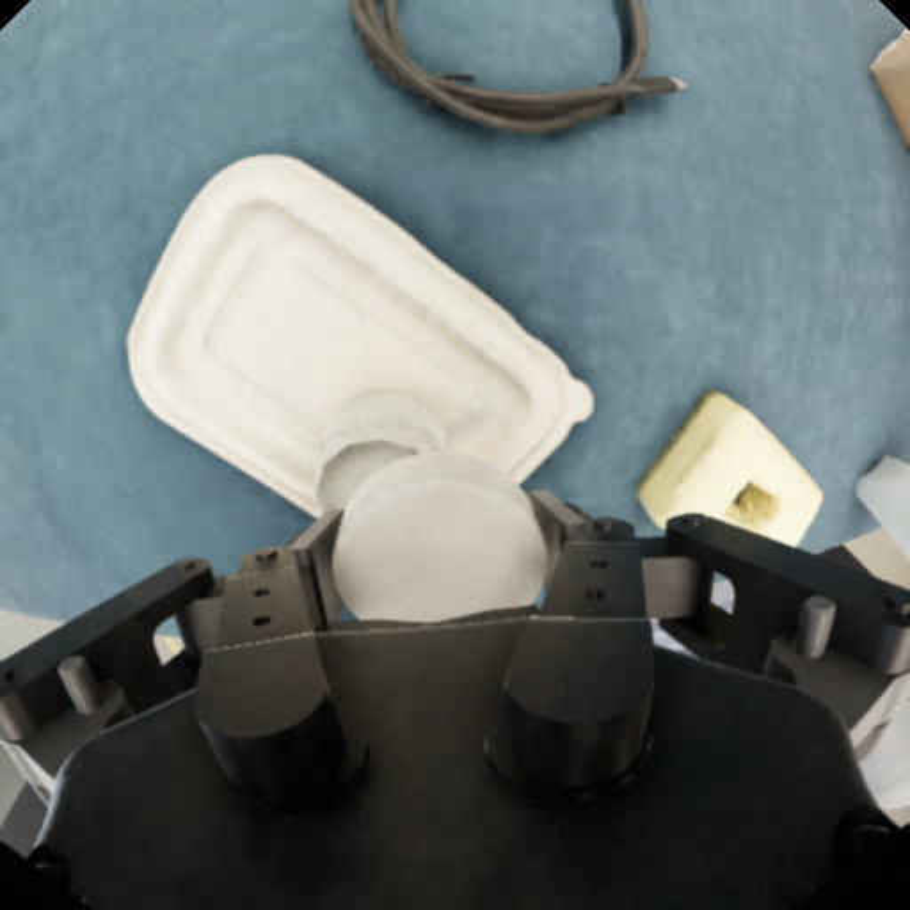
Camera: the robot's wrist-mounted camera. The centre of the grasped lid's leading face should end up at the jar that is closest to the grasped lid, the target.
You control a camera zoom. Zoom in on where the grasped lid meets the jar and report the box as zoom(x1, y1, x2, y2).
zoom(270, 300, 650, 680)
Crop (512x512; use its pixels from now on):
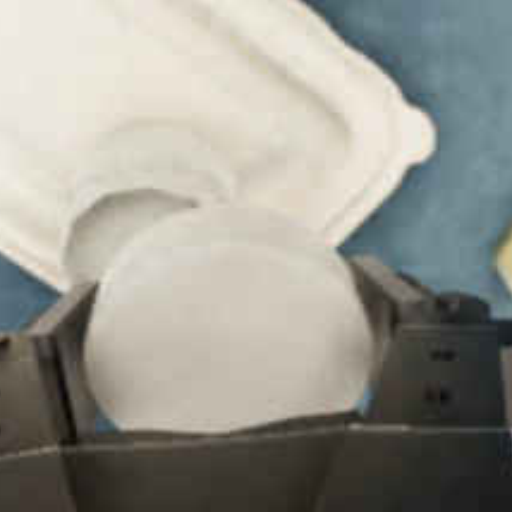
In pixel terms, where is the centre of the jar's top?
[146, 265]
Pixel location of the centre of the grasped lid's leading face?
[226, 322]
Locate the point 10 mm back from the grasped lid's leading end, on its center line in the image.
[228, 353]
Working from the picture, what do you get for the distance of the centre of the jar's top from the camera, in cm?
15.0 cm
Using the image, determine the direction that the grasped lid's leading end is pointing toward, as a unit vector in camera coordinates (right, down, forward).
[-0.06, -0.42, 0.90]
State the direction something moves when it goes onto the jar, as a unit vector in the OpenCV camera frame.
[-0.08, -0.46, 0.88]
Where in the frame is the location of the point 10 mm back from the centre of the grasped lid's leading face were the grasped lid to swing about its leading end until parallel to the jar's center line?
[229, 355]
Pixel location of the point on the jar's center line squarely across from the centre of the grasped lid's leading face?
[136, 350]
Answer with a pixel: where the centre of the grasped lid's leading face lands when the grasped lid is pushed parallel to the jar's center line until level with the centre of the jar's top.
[220, 241]
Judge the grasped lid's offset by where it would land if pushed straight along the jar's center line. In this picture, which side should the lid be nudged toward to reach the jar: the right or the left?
It should be nudged toward the left.
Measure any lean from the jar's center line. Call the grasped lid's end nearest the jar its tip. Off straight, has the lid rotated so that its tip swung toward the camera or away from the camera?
Away from the camera
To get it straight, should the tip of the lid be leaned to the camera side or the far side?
Lean it 2° to the camera side.
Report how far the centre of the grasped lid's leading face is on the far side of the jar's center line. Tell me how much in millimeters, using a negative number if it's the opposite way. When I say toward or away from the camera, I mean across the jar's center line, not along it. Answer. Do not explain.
-8
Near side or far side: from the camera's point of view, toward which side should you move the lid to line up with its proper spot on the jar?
Far side
